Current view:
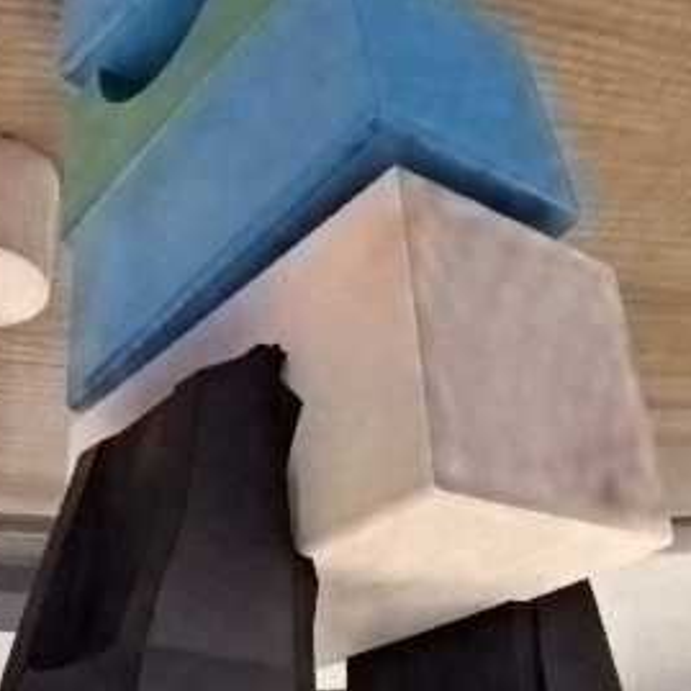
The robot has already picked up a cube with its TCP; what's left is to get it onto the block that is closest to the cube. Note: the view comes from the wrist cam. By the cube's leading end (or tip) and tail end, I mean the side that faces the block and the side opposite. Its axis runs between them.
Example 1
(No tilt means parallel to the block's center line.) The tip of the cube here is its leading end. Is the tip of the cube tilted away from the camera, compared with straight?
No
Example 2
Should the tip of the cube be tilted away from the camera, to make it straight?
Yes
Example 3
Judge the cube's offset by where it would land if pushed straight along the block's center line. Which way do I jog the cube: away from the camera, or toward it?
away
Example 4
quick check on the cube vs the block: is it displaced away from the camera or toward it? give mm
toward the camera, 2 mm
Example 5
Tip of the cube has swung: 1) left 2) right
2
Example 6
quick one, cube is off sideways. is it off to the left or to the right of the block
to the right
